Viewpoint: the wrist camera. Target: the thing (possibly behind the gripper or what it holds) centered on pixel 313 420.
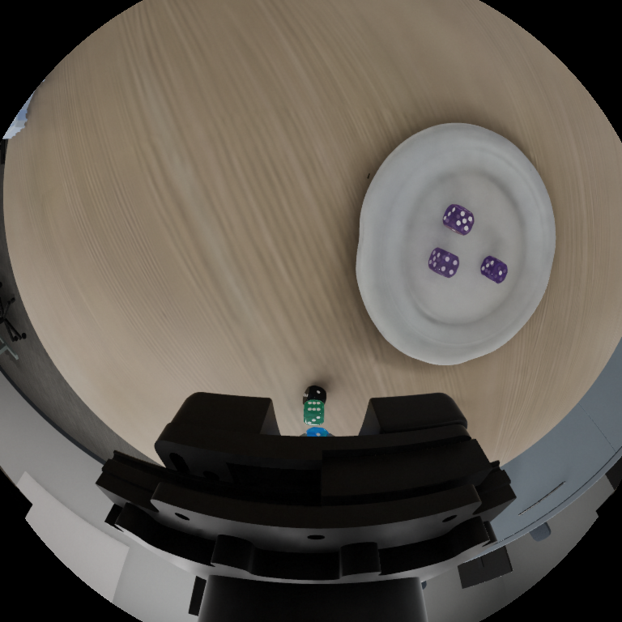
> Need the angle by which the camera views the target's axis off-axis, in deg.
51°
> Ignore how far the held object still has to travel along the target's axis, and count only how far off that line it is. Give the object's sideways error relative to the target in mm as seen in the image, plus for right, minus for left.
+2 mm
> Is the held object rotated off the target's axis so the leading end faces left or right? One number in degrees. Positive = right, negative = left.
0
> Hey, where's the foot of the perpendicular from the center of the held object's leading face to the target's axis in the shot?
(313, 430)
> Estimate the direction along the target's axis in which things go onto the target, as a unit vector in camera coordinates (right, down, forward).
[0.02, -0.42, 0.91]
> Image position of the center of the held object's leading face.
(316, 433)
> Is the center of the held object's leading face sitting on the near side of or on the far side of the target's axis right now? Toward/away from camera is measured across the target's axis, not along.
Far side
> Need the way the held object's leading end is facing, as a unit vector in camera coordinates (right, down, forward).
[0.02, -0.37, 0.93]
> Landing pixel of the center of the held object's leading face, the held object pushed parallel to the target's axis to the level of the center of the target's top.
(316, 422)
